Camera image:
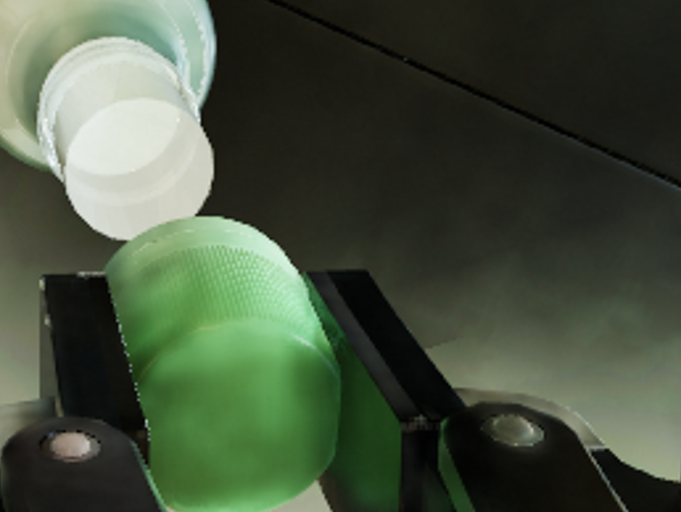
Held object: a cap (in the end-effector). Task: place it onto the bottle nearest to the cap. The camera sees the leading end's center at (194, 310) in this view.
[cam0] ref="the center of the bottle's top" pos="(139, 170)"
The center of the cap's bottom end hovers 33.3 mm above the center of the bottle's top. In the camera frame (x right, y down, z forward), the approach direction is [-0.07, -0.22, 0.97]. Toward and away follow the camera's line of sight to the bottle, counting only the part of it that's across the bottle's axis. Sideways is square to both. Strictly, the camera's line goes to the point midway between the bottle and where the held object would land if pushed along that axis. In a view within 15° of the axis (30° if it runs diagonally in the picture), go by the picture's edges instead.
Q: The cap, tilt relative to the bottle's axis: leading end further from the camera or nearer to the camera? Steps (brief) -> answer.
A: Leading end at (194, 310)
20 mm back along its center line: (226, 410)
If it were straight, that would be at (228, 389)
The difference has a component of 20.0 px further from the camera
At about 8.67 px/mm, that's 20.0 / 8.67 = 2.3 mm
Its back end leans asin(2.3 / 20) = 7° that way, so its leading end points nearer to the camera
So: nearer

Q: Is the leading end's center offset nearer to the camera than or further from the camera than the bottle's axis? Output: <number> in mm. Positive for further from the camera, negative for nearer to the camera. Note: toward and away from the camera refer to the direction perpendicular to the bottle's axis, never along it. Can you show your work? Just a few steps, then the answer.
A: Leading end at (194, 310), bottle at (139, 170)
Gap along the axis ≈ 33.3 mm
Pushed straight on, it lands at (153, 212)
Its miss has a component of 43.8 px further from the camera
Scale that way ≈ 6.77 px/mm
Offset = 43.8 / 6.77 = 6.5 mm
So: 6.5
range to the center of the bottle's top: 20.4 cm
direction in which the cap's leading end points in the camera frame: [-0.07, -0.34, 0.94]
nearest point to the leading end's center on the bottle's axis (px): (178, 261)
